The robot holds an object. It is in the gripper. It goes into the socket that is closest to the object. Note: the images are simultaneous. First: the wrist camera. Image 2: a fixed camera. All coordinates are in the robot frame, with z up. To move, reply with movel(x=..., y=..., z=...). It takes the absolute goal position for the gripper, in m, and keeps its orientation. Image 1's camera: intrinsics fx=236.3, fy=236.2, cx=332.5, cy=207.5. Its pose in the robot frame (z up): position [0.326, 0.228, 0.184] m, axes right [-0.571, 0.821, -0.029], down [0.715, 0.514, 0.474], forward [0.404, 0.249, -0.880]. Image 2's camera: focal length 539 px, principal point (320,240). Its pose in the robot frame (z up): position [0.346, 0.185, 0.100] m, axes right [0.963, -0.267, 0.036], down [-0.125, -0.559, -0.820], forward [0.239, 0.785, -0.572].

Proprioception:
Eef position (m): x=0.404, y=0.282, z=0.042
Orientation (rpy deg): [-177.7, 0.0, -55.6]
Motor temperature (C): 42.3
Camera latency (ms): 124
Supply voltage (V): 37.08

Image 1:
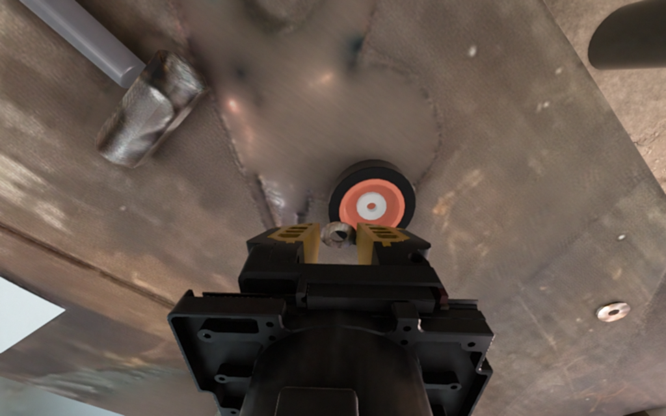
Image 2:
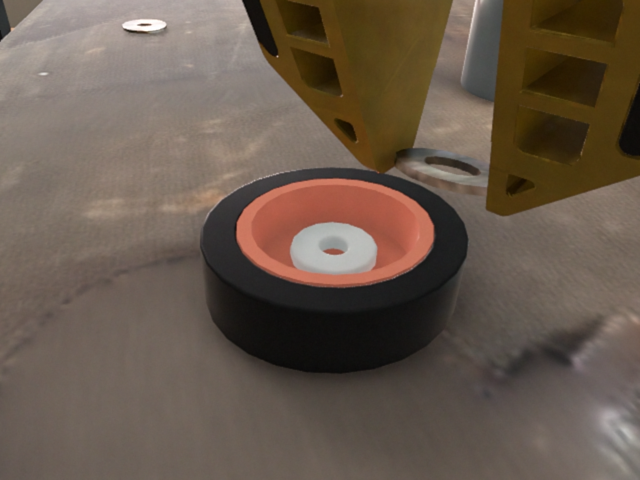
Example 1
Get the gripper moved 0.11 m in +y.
movel(x=0.404, y=0.392, z=0.042)
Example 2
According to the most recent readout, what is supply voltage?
37.08 V
